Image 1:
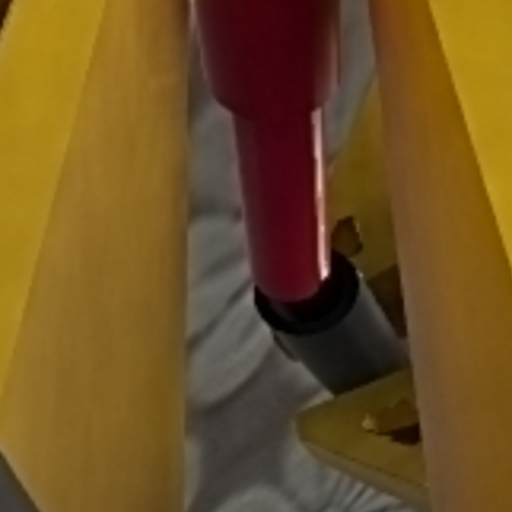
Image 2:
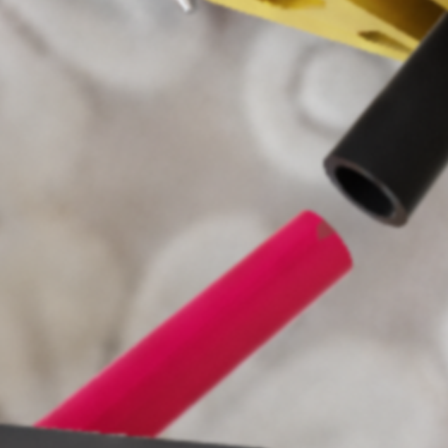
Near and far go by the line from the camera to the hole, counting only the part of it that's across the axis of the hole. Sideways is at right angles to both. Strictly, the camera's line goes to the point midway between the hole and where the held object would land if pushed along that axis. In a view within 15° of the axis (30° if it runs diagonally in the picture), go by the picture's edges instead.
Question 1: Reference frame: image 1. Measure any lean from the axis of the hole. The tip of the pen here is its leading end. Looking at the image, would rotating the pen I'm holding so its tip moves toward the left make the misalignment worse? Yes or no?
Yes
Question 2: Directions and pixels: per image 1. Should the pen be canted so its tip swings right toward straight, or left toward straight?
Right
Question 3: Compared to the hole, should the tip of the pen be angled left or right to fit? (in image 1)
Right.
